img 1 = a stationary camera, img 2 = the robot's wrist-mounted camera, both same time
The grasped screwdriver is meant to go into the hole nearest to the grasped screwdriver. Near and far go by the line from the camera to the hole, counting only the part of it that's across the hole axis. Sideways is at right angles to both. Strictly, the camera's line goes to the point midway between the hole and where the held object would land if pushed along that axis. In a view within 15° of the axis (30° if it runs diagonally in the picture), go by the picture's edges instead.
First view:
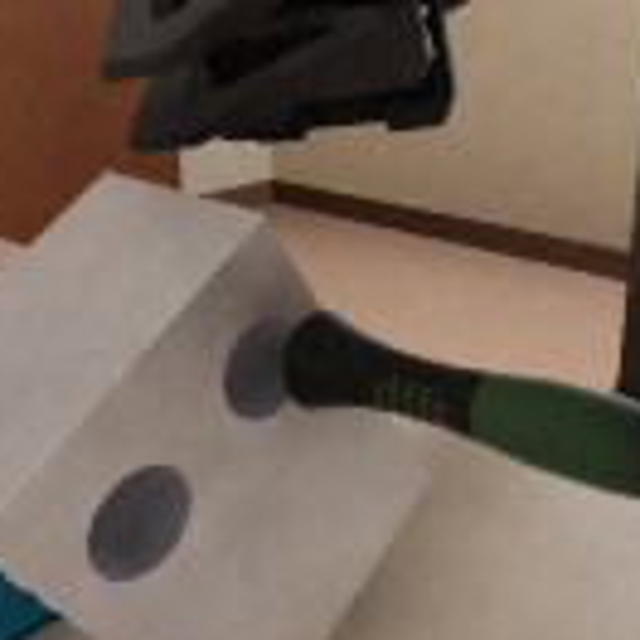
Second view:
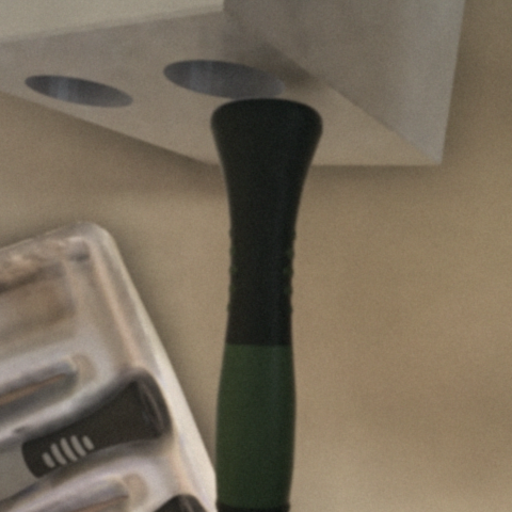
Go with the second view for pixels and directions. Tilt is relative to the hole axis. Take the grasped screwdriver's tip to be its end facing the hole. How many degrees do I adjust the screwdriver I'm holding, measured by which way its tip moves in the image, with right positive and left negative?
4.1°

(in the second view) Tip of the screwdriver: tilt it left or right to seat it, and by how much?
Right by 4.1°

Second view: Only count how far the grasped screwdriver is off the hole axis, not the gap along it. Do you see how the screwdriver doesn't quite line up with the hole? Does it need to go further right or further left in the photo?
It needs to go further left.

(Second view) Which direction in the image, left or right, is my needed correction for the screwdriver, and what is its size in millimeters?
Left, 7.1 mm

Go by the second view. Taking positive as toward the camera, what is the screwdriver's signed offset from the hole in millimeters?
+1.0 mm

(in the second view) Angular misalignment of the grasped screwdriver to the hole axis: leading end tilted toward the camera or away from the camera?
Away

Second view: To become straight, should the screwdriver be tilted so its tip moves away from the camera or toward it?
It should be tilted so its tip moves toward the camera.
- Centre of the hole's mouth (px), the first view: (266, 367)
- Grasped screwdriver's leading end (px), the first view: (309, 356)
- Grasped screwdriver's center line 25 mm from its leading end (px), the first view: (423, 389)
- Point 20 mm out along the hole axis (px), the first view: (348, 404)
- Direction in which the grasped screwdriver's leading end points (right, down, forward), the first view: [-0.77, -0.12, 0.62]
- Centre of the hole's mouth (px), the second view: (224, 81)
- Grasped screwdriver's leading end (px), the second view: (267, 108)
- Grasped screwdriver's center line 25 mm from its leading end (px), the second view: (261, 268)
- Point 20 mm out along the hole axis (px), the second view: (212, 210)
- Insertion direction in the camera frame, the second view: [0.11, -0.98, -0.15]
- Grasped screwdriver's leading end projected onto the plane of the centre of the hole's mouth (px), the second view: (269, 85)
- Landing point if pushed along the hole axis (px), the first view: (296, 351)
